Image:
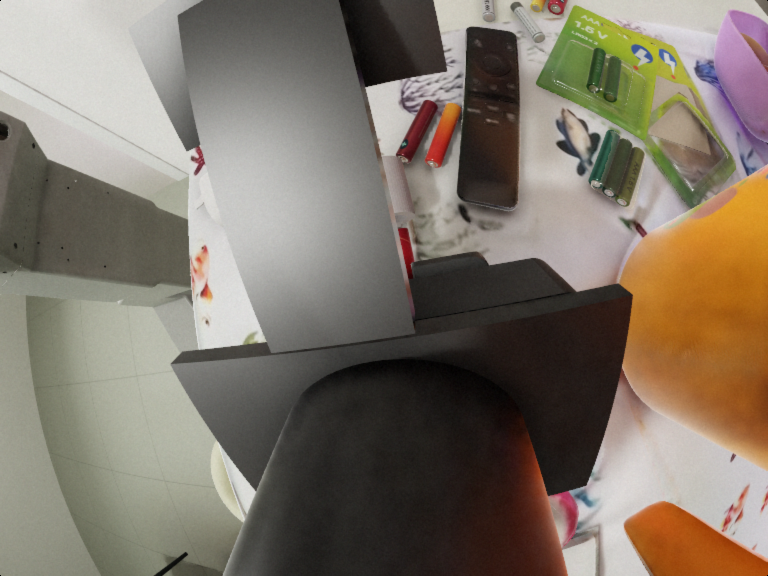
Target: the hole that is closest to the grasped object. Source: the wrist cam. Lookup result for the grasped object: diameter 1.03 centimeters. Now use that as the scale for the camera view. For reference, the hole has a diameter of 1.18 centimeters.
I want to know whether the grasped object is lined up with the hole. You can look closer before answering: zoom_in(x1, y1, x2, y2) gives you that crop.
zoom_in(340, 190, 440, 290)
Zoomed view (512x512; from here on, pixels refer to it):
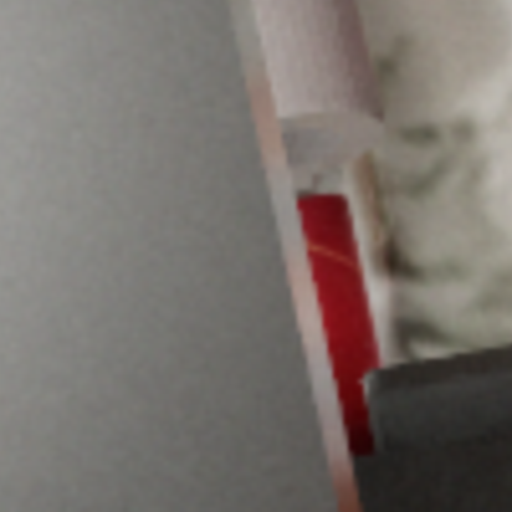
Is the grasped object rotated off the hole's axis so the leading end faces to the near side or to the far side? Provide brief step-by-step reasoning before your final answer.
If it were straight, the grasped object would be seen about 73° from end-on
It's seen about 83° from end-on
Its tail end leans 83 - 73 = 10° to the far side, so its leading end points to the near side
So: Near side
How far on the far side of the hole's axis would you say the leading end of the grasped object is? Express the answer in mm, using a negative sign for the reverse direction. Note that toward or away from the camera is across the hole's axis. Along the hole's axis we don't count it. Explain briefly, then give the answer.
Leading end at [294, 192], hole at [286, 150]
Gap along the axis ≈ 4.6 mm
Pushed straight in, it lands at [285, 149]
Its miss has a component of 1.4 px to the near side
Scale that way ≈ 3.11 px/mm
Offset = 1.4 / 3.11 = 0.5 mm
So: -0.5
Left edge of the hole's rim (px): [227, 163]
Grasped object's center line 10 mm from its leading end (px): [315, 292]
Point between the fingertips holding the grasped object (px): [355, 493]
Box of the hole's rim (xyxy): [228, 128, 343, 172]
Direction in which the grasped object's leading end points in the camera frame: [-0.20, -0.98, -0.05]
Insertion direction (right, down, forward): [-0.20, -0.97, 0.12]
